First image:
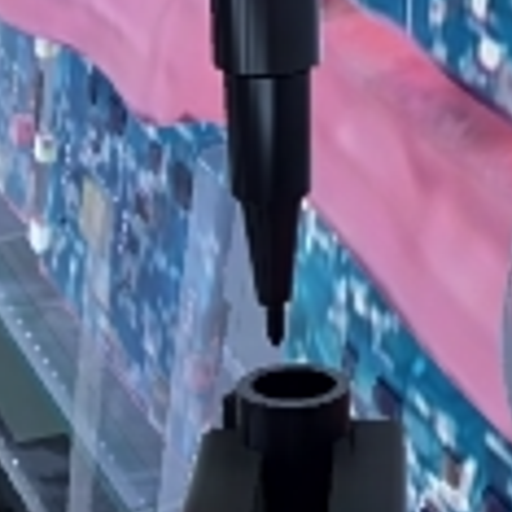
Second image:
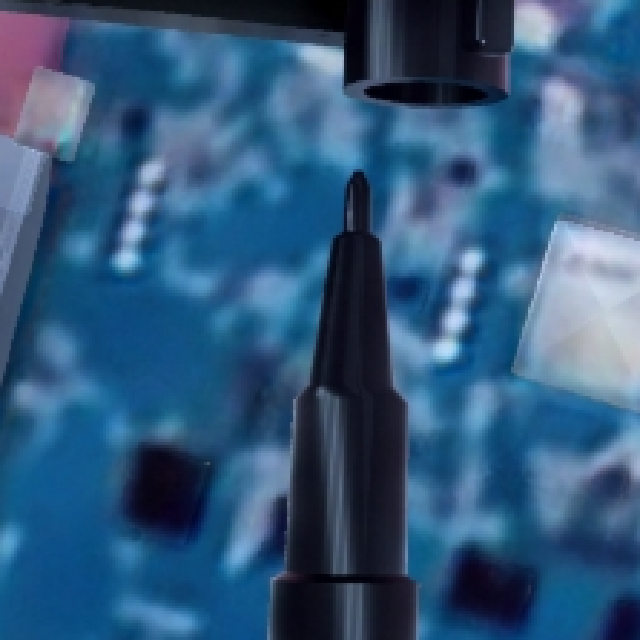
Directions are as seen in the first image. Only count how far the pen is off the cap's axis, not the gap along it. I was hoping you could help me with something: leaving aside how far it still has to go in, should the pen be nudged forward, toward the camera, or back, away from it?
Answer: back

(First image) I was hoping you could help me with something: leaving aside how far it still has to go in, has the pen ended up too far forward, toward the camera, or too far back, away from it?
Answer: forward

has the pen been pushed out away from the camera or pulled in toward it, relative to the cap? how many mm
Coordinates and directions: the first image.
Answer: pulled in toward the camera, 4.5 mm

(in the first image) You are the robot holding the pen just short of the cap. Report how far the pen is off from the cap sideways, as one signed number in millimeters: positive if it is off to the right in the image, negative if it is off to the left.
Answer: -1.5 mm
